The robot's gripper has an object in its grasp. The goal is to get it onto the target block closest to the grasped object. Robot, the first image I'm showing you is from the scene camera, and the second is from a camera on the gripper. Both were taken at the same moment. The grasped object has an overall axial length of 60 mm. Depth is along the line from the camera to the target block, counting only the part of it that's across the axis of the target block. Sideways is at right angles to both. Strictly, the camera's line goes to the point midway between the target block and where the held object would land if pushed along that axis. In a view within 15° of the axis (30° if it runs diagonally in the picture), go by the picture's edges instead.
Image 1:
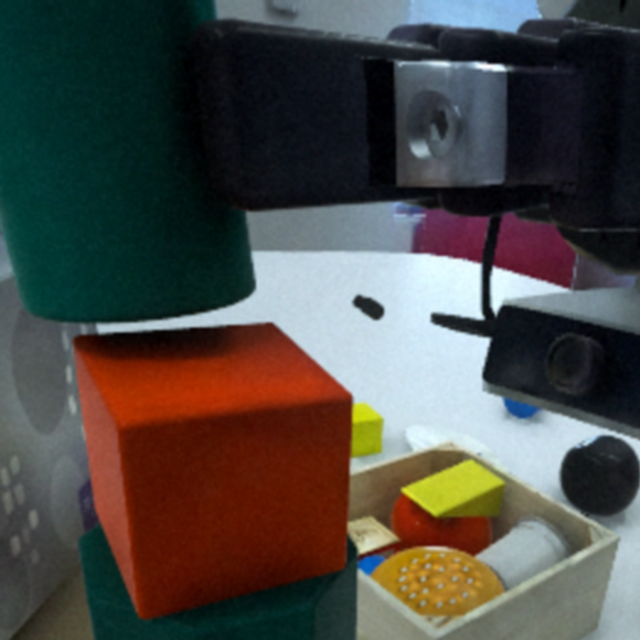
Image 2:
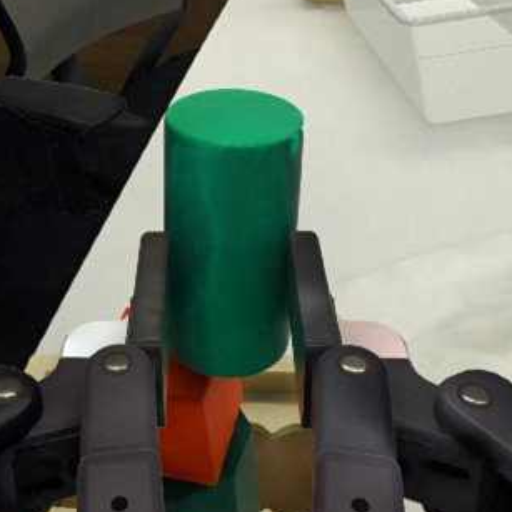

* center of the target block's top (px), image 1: [209, 361]
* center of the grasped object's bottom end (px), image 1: [146, 299]
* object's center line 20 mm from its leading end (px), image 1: [115, 149]
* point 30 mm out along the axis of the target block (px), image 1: [199, 117]
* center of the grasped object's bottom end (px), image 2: [226, 335]
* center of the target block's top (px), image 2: [160, 349]
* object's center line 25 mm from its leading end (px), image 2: [229, 249]
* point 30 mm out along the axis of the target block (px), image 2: [141, 253]
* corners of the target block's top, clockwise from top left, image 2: [125, 304], [232, 315], [202, 403], [83, 385]
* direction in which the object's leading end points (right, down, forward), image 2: [0.00, 0.92, 0.38]
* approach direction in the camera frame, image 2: [0.14, 0.89, 0.42]
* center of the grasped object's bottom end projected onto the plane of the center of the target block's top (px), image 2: [228, 346]
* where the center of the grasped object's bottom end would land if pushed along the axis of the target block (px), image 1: [148, 323]

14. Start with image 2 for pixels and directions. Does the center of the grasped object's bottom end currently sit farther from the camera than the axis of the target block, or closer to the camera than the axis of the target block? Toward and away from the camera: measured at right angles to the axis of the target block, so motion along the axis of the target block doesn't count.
closer

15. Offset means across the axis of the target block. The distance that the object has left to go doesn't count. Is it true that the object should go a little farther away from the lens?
Yes

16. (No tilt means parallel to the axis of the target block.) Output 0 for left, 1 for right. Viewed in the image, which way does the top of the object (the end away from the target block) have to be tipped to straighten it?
0

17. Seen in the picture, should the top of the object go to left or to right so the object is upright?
left

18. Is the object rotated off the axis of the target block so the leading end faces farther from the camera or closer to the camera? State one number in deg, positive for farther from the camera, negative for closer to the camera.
-2

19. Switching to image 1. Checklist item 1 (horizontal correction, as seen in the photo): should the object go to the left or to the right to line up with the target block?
Right

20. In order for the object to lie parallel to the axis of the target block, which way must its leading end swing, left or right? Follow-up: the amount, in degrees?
7° left
